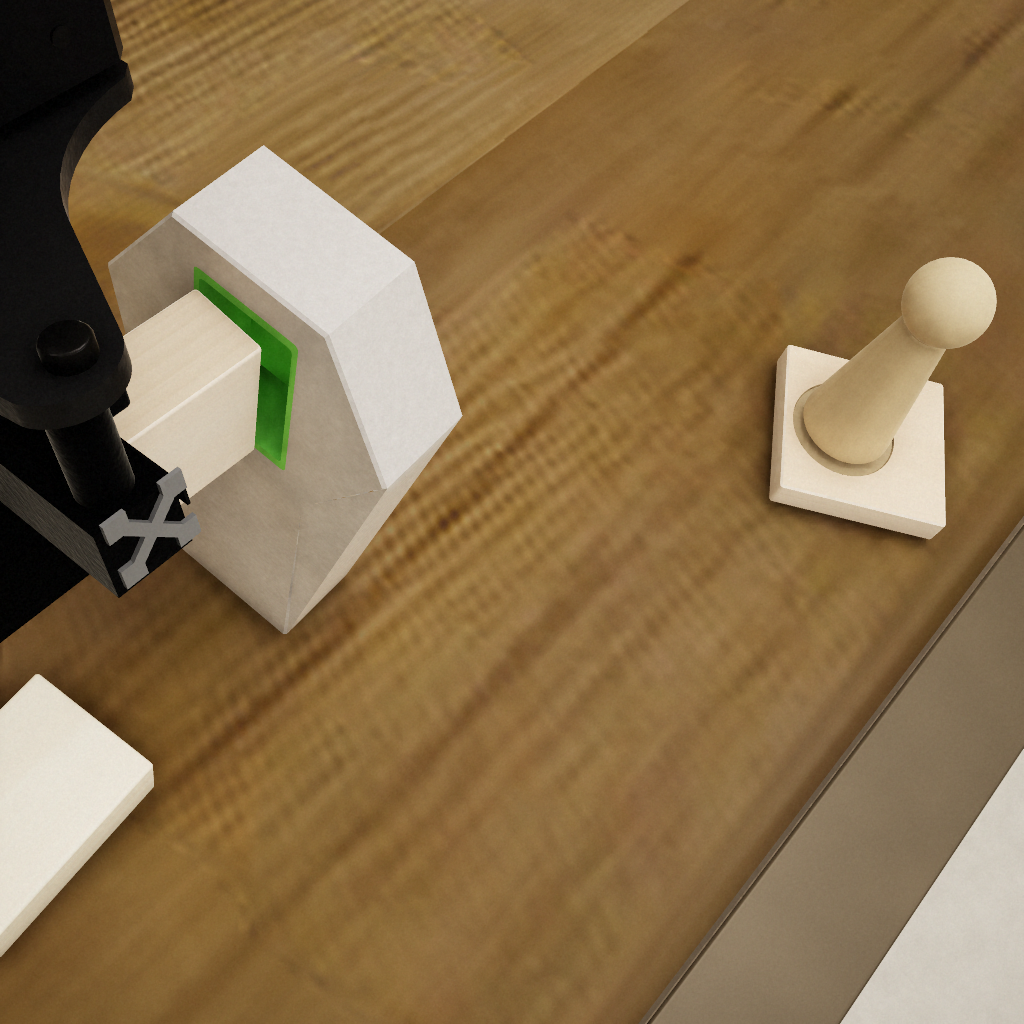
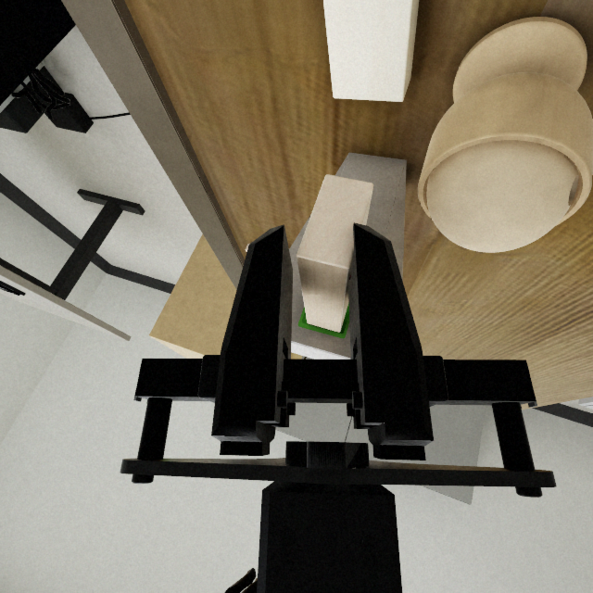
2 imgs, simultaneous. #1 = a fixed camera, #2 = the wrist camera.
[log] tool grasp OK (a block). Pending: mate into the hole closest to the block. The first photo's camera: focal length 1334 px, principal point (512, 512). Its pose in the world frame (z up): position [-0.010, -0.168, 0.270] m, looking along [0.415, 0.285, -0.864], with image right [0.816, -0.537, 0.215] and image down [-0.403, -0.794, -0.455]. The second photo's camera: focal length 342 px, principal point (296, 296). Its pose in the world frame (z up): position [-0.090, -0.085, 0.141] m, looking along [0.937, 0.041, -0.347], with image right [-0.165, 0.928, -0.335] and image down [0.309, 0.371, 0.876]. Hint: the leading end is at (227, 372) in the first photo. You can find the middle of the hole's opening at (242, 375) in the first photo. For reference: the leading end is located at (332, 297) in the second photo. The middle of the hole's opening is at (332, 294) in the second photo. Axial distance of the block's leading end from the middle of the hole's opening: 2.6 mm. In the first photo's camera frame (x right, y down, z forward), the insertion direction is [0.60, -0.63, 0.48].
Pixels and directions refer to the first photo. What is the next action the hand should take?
Swing the block's rear end 4 deg toward the bottom of the picture, pivoting on its leading end. Move the block 2 mm toward the bottom of the picture and 2 mm to the far side. Then guide it straight in.
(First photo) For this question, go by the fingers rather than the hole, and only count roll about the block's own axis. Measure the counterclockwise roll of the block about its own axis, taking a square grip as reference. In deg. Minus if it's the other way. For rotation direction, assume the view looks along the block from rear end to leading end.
-17
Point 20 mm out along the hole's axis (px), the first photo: (153, 449)
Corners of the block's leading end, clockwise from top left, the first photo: (196, 285), (263, 347), (256, 449), (196, 394)
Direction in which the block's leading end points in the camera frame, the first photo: [0.65, -0.58, 0.48]
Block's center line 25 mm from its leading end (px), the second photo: (333, 272)
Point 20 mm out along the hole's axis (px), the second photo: (330, 273)
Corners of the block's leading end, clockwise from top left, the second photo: (325, 264), (357, 272), (340, 333), (306, 323)
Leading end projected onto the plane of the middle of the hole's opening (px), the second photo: (332, 299)
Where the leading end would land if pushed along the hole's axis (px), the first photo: (238, 362)
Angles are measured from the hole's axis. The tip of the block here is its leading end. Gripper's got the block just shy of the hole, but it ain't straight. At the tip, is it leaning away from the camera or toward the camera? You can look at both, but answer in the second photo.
Away
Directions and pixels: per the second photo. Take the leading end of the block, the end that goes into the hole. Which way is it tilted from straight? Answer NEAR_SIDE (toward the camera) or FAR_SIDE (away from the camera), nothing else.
FAR_SIDE
